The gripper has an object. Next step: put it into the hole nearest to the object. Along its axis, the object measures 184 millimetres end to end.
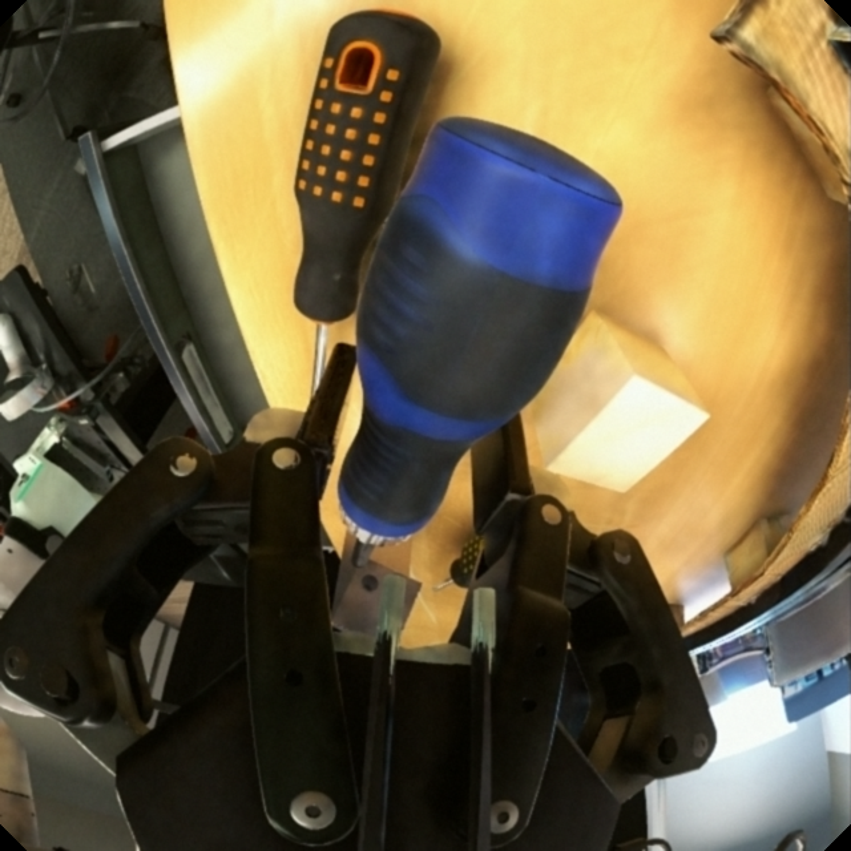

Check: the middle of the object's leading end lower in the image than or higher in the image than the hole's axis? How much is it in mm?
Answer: 8.0 mm higher
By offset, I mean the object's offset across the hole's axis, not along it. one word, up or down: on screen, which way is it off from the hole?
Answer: up
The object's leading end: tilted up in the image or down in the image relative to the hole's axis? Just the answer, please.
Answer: Down
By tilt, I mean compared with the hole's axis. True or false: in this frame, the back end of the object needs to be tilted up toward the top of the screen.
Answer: False
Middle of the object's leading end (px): (358, 560)
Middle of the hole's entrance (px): (369, 583)
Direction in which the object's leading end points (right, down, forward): [-0.28, 0.60, 0.75]
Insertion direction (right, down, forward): [-0.24, 0.50, 0.83]
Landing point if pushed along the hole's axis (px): (355, 567)
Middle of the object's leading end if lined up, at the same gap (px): (374, 577)
